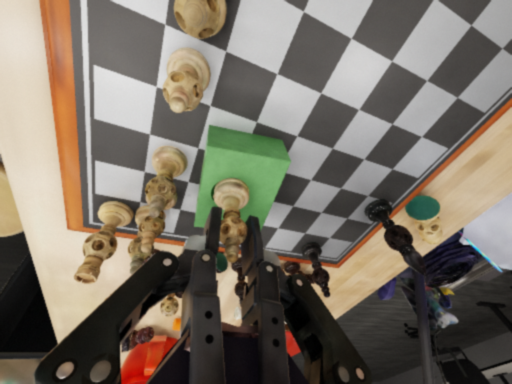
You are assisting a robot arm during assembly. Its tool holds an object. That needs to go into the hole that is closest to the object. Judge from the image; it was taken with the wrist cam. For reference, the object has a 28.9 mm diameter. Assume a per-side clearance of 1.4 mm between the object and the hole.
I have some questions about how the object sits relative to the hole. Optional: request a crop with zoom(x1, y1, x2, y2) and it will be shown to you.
zoom(150, 130, 310, 290)
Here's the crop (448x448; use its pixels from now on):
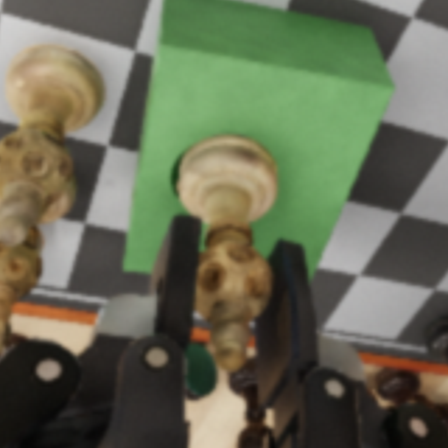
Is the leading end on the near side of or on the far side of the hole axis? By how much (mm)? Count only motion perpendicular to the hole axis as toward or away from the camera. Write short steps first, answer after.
Leading end at (228,170), hole at (224,179)
Gap along the axis ≈ 0.3 mm
Pushed straight in, it lands at (228,169)
Its miss has a component of 9.1 px to the near side
Scale that way ≈ 2.55 px/mm
Offset = 9.1 / 2.55 = 3.6 mm
Answer: 3.6 mm to the near side
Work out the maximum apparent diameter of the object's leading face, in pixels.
96
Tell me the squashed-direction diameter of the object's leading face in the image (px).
74
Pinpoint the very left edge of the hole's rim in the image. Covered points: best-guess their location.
(170,182)
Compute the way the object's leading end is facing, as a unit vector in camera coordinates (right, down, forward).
[-0.10, -0.64, 0.76]
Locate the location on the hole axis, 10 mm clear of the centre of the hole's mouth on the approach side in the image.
(225,201)
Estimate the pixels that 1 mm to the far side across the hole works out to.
2.5
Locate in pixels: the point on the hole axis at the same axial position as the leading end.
(224,179)
